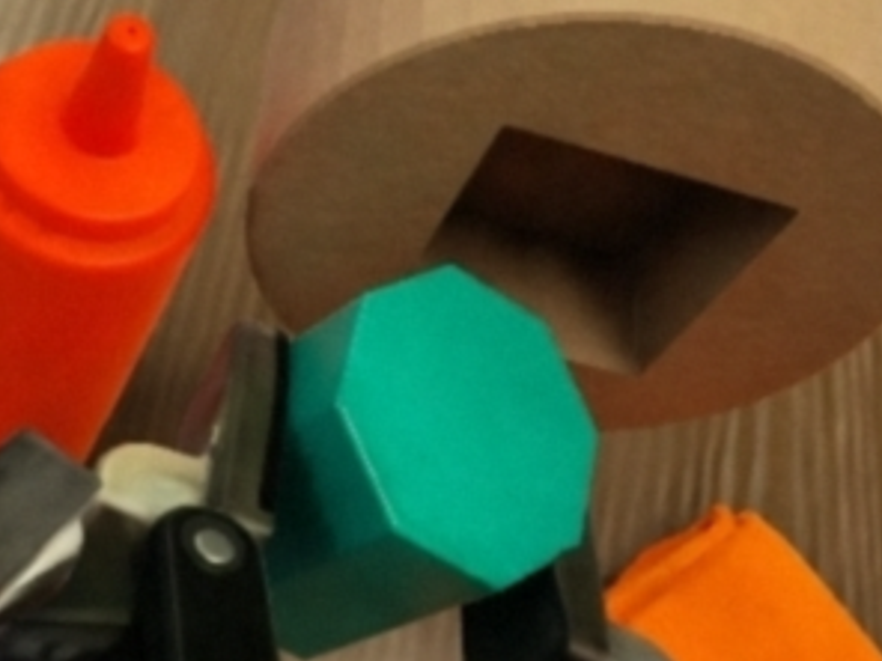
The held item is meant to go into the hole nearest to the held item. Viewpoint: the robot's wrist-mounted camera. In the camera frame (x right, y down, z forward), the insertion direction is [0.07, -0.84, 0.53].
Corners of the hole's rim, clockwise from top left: [503, 123], [801, 210], [638, 377], [382, 313]
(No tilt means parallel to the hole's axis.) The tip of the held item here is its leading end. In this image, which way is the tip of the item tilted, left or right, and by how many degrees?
Right, 7 degrees
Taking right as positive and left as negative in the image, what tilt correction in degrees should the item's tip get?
-7°
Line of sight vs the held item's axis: 56°
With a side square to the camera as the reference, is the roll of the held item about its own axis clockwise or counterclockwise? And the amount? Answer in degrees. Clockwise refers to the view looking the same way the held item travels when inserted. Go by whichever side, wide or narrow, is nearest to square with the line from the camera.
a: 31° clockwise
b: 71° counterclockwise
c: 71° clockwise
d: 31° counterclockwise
a
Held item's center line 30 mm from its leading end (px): [362, 549]
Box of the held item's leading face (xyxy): [267, 256, 556, 427]
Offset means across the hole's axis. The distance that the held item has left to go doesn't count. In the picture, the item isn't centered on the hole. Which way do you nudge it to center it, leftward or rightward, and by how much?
Rightward, 23 mm
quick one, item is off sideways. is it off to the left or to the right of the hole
to the left
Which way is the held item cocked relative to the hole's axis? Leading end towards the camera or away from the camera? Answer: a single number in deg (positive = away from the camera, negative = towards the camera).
1
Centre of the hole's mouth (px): [578, 265]
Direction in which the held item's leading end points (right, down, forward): [0.19, -0.83, 0.53]
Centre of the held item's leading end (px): [403, 349]
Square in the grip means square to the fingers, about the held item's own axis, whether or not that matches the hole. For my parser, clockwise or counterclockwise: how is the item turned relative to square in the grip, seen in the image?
clockwise
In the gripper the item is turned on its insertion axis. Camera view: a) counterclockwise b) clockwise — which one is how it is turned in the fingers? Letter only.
b
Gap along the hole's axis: 16 mm
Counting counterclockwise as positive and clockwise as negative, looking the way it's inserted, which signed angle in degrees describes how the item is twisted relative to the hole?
-18°
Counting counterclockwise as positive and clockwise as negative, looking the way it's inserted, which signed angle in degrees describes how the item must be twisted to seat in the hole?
18°
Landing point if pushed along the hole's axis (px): [409, 256]
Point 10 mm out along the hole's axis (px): [579, 324]
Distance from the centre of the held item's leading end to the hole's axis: 23 mm
